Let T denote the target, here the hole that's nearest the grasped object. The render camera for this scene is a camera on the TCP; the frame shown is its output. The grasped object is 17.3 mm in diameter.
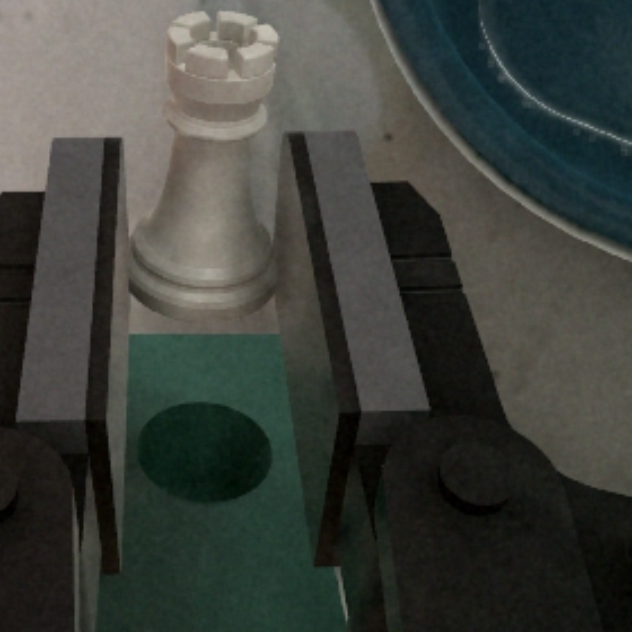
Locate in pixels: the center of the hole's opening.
(204, 449)
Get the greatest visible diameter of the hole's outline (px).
136 px
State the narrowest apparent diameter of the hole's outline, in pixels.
99 px
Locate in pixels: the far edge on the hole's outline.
(208, 402)
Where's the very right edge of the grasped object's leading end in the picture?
(276, 285)
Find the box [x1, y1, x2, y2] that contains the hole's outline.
[136, 402, 272, 502]
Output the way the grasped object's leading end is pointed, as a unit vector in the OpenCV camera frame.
[-0.06, 0.78, 0.63]
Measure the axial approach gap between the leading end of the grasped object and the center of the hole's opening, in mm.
35 mm
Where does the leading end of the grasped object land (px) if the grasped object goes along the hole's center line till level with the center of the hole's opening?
(181, 488)
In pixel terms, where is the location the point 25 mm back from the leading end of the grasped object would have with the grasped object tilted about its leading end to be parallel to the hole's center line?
(216, 69)
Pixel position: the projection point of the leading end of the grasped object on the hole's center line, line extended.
(225, 241)
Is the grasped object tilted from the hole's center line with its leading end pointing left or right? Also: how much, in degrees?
left, 1°
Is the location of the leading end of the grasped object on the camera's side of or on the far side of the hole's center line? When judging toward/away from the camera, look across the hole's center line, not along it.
camera's side
